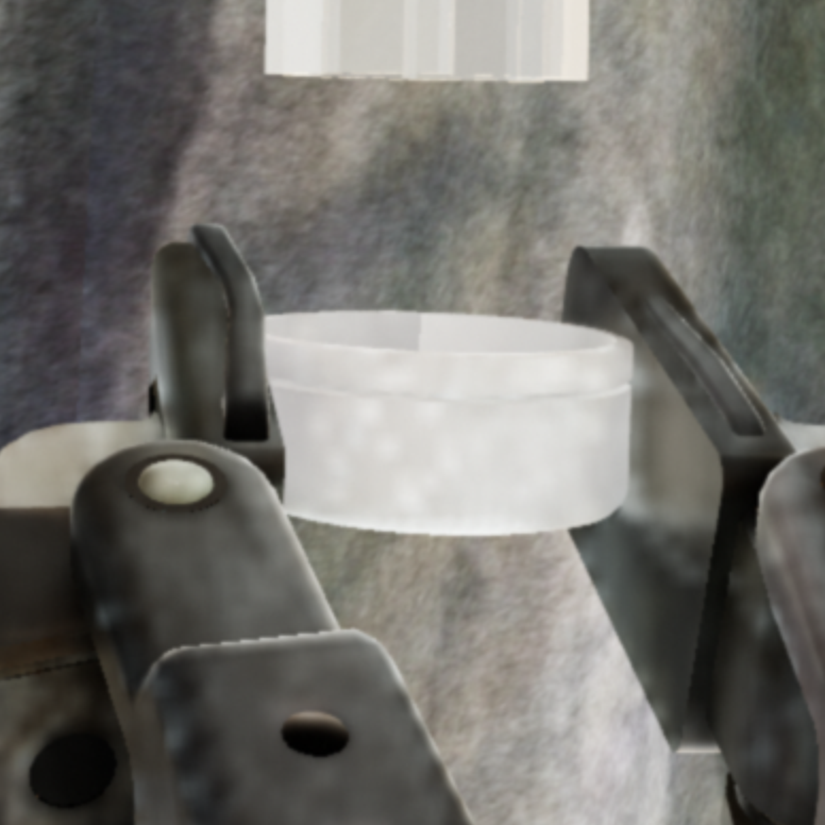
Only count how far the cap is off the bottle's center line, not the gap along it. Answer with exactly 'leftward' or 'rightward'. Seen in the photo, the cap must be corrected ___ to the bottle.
leftward
